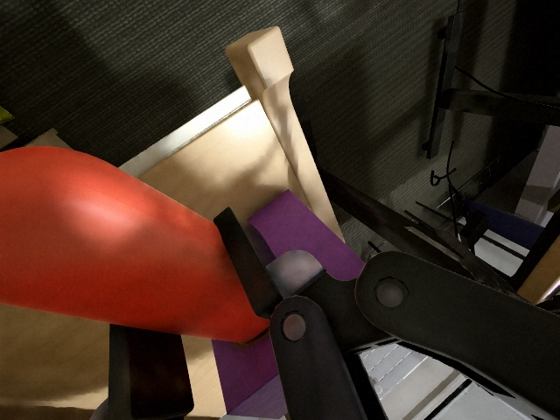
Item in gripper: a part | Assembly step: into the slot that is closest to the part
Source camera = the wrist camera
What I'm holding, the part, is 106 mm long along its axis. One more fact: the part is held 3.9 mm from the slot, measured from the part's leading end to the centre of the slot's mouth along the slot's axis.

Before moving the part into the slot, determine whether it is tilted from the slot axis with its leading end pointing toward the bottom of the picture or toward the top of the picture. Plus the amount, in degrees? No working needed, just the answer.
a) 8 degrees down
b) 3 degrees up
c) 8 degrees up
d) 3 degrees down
c
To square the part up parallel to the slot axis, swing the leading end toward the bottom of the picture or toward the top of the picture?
down
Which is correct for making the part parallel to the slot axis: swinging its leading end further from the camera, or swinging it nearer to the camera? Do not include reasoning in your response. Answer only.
nearer
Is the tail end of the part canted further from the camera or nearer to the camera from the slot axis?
nearer
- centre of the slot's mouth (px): [268, 307]
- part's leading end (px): [263, 305]
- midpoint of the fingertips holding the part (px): [190, 262]
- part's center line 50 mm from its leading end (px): [194, 280]
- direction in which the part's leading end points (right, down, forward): [0.42, 0.49, 0.76]
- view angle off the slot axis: 34 degrees
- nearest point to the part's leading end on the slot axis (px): [264, 304]
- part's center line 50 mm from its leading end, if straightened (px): [200, 257]
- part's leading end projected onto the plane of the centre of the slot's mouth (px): [267, 308]
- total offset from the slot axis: 0.6 mm
